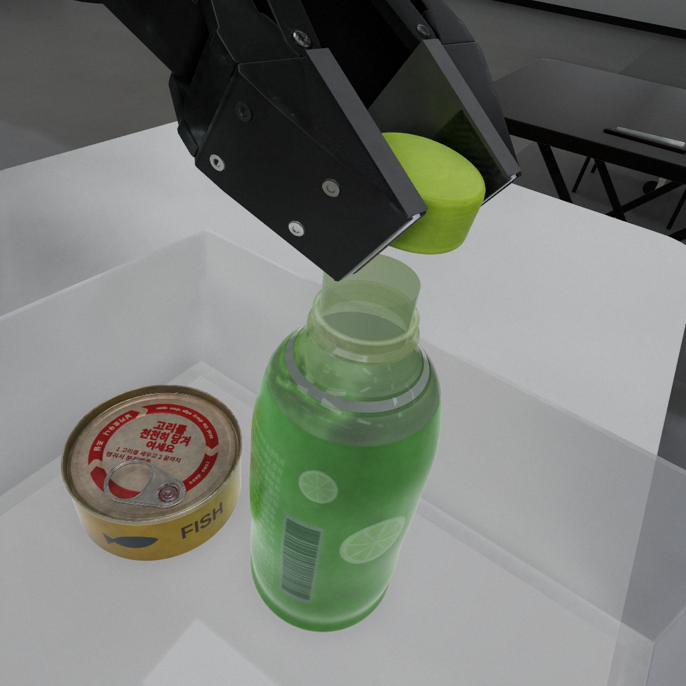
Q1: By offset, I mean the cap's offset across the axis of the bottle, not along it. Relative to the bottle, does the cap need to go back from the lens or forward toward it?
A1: Back from the lens, 3 mm.

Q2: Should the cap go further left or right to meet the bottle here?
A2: left

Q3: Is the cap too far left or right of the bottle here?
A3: right

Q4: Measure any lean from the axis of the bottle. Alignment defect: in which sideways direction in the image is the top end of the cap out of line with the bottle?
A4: Right

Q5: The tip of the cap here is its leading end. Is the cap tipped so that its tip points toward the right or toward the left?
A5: Its tip points toward the left.

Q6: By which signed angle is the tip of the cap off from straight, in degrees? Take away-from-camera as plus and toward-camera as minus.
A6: +5°

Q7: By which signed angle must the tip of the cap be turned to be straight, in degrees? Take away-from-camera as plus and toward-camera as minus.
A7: -5°

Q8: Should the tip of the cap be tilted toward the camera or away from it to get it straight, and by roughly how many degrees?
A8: Toward the camera, 5°
